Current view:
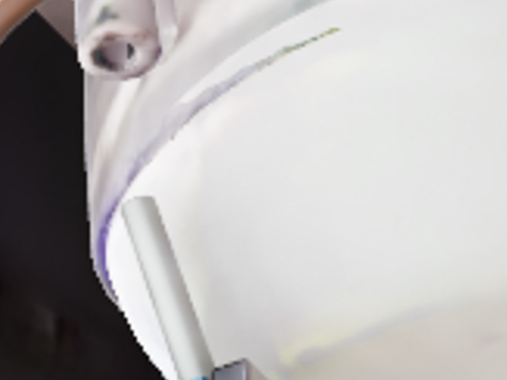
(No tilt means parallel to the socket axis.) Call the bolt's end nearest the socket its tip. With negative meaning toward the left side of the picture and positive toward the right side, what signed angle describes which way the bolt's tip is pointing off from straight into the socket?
-14°
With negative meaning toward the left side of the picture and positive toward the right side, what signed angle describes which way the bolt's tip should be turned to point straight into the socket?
+14°
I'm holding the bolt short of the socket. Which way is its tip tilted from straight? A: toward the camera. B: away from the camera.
A
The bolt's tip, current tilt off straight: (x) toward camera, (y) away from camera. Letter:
x
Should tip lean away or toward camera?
away
